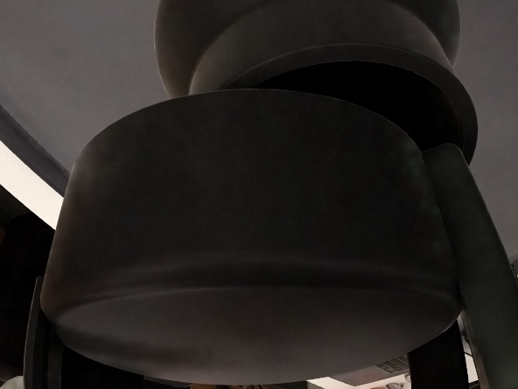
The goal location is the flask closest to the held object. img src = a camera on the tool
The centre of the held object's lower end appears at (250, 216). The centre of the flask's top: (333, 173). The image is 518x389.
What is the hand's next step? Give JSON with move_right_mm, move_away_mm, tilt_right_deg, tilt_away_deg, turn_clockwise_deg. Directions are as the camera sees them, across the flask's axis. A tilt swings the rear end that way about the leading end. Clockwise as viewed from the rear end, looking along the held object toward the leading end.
{"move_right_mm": 14.6, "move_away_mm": -3.2, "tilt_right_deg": -1, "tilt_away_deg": -5, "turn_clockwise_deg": 0}
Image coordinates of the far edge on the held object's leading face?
(267, 282)
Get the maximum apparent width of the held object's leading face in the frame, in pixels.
357 px
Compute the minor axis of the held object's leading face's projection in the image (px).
197 px
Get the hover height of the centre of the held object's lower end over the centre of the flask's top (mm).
5 mm
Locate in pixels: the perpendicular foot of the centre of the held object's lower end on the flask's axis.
(338, 197)
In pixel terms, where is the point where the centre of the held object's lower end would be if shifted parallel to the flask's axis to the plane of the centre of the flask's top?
(250, 192)
